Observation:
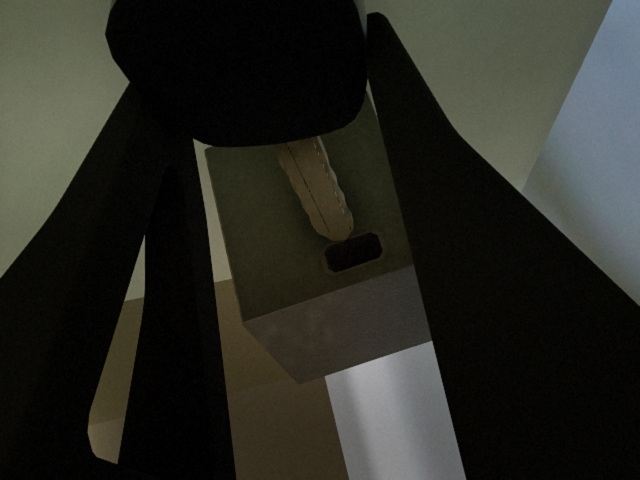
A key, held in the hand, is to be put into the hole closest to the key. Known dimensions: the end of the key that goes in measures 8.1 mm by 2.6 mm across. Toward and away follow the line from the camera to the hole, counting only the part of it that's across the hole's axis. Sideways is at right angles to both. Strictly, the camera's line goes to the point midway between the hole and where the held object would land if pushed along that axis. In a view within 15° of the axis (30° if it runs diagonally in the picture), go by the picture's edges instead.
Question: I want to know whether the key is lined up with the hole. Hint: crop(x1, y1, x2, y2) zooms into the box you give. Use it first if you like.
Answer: crop(260, 180, 410, 330)
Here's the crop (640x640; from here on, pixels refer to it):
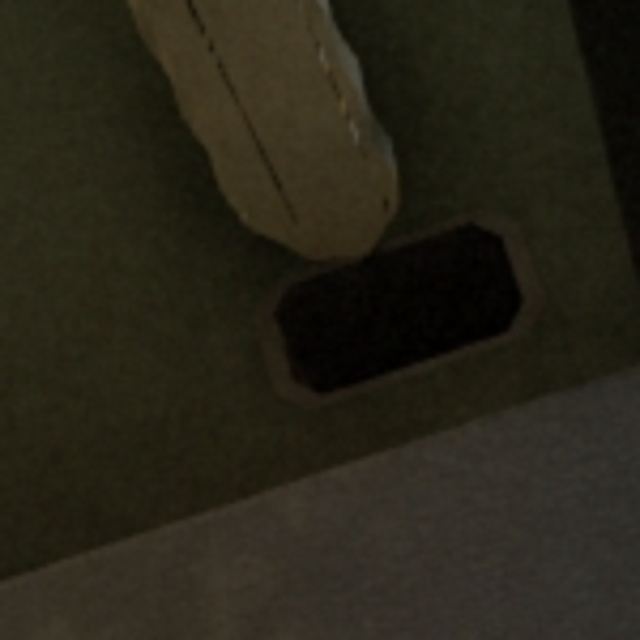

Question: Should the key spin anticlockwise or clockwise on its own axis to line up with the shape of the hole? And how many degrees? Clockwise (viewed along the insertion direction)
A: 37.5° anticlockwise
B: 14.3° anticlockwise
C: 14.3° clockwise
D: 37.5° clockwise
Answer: B

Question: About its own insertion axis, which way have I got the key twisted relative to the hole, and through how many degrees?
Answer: Clockwise, through 14.3 degrees.

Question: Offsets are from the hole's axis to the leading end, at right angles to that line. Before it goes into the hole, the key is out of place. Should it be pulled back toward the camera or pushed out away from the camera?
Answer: Pulled back

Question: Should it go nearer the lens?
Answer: Yes

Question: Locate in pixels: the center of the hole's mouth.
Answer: (397, 308)

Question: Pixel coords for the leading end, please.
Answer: (341, 242)

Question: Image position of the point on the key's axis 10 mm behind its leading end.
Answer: (292, 137)

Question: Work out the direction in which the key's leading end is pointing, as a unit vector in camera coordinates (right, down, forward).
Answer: [0.24, 0.47, 0.85]

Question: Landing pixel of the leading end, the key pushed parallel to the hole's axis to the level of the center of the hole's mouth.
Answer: (361, 285)
